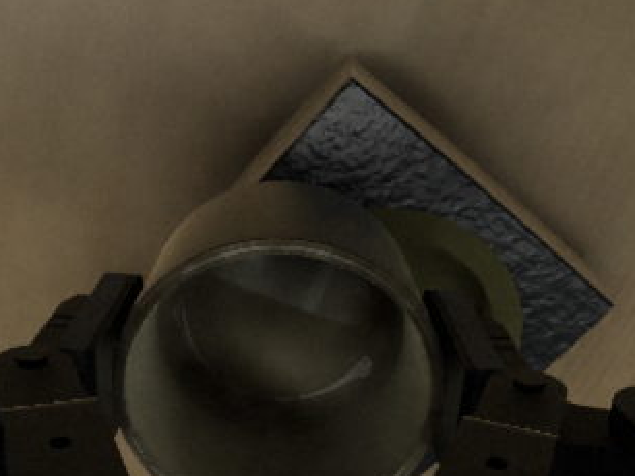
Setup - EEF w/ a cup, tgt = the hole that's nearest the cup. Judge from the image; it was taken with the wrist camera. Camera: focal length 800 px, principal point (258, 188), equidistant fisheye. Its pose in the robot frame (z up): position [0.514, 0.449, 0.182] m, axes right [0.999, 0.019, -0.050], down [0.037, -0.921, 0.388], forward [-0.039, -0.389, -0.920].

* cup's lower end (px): (281, 306)
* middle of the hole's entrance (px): (377, 343)
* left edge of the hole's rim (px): (257, 350)
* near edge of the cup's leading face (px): (270, 179)
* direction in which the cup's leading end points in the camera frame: [0.04, -0.26, 0.96]
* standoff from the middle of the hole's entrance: 17.1 mm
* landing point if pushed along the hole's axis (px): (283, 267)
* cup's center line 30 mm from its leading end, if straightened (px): (277, 392)
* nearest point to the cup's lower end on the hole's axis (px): (383, 385)
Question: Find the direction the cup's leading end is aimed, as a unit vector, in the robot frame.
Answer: [-0.01, -0.13, -0.99]
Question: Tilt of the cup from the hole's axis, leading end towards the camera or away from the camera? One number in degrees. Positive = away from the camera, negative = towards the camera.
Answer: 7
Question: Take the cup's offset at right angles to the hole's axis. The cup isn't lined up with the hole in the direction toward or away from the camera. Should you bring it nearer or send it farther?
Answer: Farther
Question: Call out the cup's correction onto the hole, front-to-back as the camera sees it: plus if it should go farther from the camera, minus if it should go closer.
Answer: +22.6 mm
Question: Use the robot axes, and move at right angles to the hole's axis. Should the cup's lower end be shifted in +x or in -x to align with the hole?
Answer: +x
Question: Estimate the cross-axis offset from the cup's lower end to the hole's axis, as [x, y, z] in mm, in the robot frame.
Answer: [23.5, -20.1, 0.0]
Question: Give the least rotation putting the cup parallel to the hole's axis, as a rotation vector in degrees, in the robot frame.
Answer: [8, 0, 0]
